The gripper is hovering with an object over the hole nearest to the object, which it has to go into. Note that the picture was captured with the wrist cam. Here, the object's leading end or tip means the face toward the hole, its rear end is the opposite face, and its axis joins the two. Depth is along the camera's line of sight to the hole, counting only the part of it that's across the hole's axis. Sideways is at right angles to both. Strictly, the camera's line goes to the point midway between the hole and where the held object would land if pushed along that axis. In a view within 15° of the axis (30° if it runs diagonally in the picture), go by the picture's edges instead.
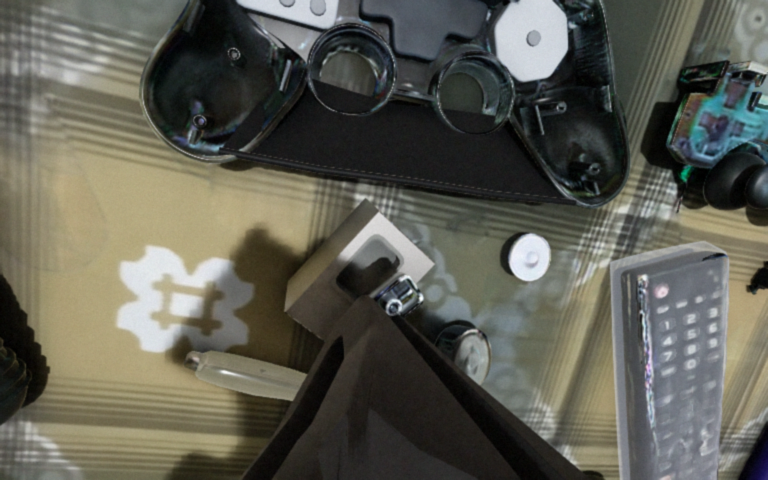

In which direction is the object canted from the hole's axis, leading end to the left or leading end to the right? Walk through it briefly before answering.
Leading end at (384, 302)
10 mm back along its center line: (396, 313)
If it were straight, that would be at (392, 317)
The difference has a component of 5.5 px to the right
At about 3.75 px/mm, that's 5.5 / 3.75 = 1.5 mm
Its rear end leans asin(1.5 / 10) = 9° that way, so its leading end points to the left
=> left

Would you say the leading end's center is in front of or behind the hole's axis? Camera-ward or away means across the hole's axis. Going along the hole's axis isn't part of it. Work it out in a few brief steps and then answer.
Leading end at (384, 302), hole at (368, 271)
Gap along the axis ≈ 22.9 mm
Pushed straight in, it lands at (371, 275)
Its miss has a component of 4.8 px away from the viewer
Scale that way ≈ 2.67 px/mm
Offset = 4.8 / 2.67 = 1.8 mm
=> behind

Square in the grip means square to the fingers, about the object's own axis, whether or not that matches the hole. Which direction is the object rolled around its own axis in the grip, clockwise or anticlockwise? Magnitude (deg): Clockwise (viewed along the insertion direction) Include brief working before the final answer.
Across its leading end, its midline runs from (358, 322) to (409, 282)
Square in the fingers, that would run from (366, 329) to (402, 274)
So it's rolled about 20° clockwise
=> clockwise, 20°

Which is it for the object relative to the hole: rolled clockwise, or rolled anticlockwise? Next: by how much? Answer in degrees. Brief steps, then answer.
Across its leading end, its midline runs from (358, 322) to (409, 282)
Matched to the hole, that would run from (363, 327) to (405, 277)
So it's rolled about 13° clockwise
=> clockwise, 13°

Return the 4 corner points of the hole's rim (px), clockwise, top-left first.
(375, 235), (404, 261), (362, 306), (331, 281)

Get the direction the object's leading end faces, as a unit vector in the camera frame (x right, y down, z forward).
[-0.31, -0.14, 0.94]

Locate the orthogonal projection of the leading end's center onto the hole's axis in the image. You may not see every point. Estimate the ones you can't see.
(381, 297)
